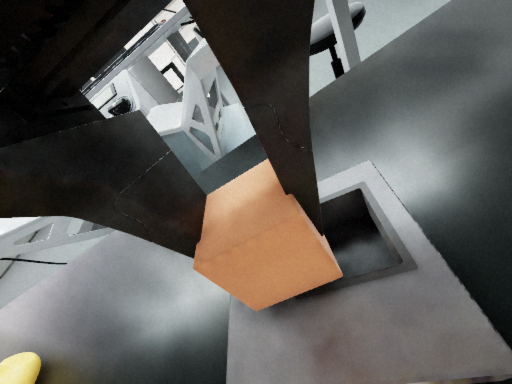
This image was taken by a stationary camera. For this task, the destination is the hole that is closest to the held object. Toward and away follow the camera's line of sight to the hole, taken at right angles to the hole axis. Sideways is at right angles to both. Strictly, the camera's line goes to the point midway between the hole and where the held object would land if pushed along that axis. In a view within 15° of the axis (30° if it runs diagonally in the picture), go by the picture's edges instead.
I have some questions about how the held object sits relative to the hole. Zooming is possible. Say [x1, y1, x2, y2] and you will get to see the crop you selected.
[190, 84, 490, 384]
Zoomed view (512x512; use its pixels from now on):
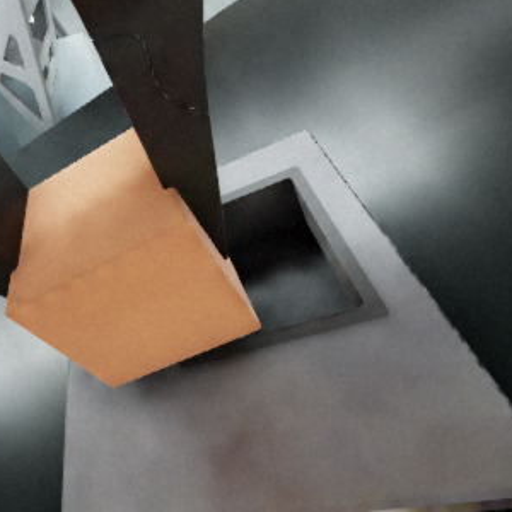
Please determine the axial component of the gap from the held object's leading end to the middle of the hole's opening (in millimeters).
2.4
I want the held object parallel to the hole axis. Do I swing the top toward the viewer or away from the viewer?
Toward
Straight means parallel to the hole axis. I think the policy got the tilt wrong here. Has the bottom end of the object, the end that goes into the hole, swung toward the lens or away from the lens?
toward
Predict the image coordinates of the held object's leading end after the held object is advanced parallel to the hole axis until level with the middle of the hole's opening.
(170, 296)
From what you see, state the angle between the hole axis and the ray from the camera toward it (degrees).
32
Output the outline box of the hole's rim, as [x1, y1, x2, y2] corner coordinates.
[165, 176, 365, 352]
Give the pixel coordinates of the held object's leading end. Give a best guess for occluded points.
(165, 292)
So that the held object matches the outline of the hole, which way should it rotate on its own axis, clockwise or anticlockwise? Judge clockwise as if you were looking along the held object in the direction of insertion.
Clockwise
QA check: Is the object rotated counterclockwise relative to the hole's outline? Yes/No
Yes
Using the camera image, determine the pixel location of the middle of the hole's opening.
(243, 257)
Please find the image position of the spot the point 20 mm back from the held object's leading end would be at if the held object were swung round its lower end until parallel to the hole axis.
(125, 253)
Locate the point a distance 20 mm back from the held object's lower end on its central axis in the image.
(123, 246)
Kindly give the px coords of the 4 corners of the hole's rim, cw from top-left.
(165, 227), (290, 176), (365, 305), (189, 352)
